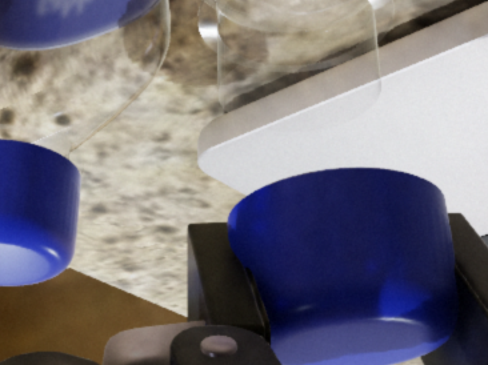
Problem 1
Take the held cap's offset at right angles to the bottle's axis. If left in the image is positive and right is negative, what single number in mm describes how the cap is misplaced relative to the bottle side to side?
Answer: -4.2 mm
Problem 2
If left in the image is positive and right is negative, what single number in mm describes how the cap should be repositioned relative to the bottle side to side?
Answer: +4.2 mm
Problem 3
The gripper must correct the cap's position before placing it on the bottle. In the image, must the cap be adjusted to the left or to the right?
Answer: To the left
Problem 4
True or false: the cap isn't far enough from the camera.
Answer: True
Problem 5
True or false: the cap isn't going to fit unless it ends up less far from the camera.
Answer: False
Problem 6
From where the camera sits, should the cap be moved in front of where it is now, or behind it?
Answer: behind
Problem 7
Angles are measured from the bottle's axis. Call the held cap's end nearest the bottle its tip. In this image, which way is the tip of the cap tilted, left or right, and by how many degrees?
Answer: Left, 3 degrees
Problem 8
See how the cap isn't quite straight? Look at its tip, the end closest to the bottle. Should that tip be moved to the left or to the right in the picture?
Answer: Right
